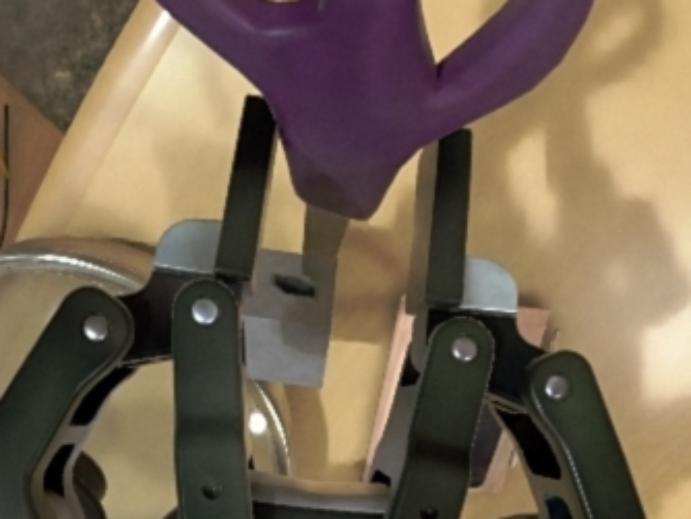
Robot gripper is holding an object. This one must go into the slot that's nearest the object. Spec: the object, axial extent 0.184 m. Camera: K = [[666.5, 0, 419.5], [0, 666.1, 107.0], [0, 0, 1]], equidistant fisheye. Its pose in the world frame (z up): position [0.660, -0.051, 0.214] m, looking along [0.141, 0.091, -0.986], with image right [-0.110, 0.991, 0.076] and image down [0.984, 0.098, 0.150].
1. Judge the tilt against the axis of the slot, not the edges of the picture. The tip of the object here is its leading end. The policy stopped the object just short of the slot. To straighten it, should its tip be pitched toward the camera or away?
Its tip should be pitched toward the camera.
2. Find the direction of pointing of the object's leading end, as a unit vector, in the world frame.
[0.66, -0.06, -0.75]
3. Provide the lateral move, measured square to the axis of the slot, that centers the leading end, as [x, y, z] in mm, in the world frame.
[-0.2, -6.7, 0.3]
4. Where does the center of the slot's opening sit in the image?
(294, 286)
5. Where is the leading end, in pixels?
(314, 277)
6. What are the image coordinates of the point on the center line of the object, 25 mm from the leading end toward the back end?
(318, 253)
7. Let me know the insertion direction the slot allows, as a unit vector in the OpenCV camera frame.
[-0.18, 0.75, 0.63]
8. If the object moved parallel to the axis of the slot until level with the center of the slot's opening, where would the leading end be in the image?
(313, 288)
